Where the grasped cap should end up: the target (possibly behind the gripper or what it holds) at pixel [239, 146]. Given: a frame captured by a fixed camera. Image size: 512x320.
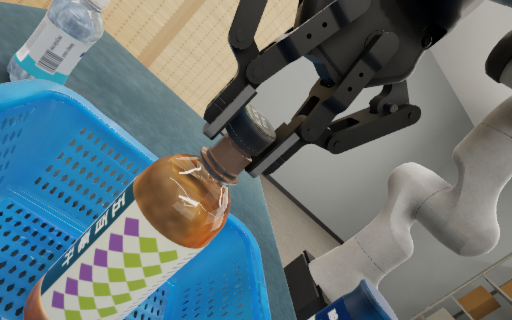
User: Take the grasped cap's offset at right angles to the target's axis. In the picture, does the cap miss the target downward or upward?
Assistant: It misses upward in the picture.

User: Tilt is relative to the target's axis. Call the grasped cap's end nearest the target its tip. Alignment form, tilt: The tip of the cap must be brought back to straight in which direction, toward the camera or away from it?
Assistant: The tip must be brought back 10° toward the camera.

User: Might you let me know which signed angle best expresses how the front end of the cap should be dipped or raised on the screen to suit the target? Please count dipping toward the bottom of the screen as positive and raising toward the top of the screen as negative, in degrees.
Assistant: +3°

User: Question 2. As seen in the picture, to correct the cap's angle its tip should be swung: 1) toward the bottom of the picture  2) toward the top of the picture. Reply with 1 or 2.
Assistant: 1
